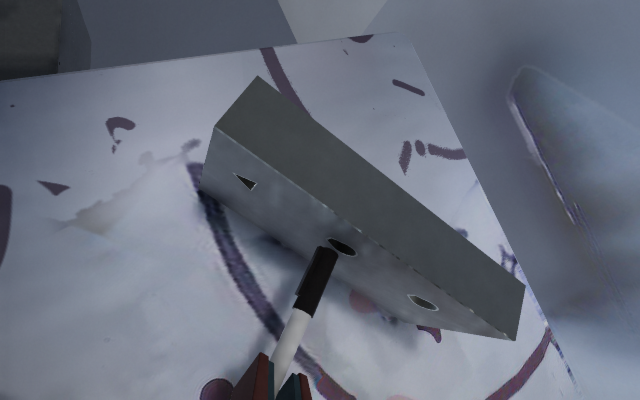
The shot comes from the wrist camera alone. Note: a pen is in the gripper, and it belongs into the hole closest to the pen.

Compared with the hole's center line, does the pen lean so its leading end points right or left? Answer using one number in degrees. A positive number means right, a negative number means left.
-2

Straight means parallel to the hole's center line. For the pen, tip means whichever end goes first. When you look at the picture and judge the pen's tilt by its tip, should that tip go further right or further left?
The tip should go further right.

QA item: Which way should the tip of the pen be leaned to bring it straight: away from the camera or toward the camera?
The tip should be leaned 4° toward the camera.

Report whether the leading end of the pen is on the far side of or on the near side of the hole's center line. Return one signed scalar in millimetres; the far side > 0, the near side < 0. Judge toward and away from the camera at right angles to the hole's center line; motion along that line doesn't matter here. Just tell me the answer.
-2

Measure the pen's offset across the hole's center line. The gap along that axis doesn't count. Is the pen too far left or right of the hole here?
left

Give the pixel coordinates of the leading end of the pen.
[328, 250]

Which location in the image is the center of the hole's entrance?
[341, 247]

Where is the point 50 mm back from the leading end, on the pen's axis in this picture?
[285, 345]

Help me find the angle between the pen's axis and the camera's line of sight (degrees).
68°

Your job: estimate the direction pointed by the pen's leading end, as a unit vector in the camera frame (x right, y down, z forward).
[0.41, -0.77, 0.49]

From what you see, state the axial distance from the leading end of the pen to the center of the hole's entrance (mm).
6 mm

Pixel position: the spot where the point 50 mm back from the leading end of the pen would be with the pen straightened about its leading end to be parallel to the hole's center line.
[281, 344]

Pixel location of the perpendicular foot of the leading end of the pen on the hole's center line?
[337, 256]

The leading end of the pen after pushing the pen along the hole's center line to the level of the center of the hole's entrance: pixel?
[333, 241]

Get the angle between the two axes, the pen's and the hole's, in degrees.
5°
